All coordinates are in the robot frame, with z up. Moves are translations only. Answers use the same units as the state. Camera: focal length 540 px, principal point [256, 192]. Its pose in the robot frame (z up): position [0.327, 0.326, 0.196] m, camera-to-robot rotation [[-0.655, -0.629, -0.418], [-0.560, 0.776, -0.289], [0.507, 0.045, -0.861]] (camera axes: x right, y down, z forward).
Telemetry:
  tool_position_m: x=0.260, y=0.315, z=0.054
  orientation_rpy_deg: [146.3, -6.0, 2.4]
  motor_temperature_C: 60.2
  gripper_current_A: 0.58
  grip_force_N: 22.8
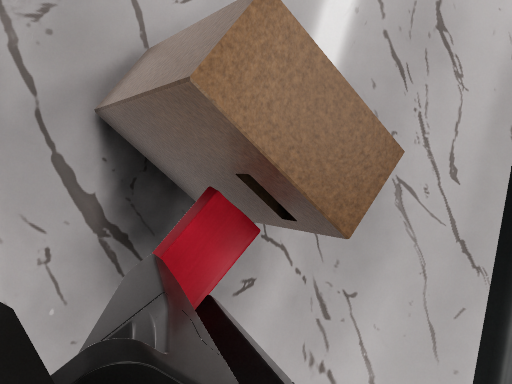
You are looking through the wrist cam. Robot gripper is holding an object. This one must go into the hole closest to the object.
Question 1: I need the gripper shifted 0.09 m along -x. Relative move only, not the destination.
x=-0.090, y=0.000, z=0.000
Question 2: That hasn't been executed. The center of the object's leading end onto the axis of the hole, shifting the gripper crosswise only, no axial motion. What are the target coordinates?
x=0.257, y=0.315, z=0.060
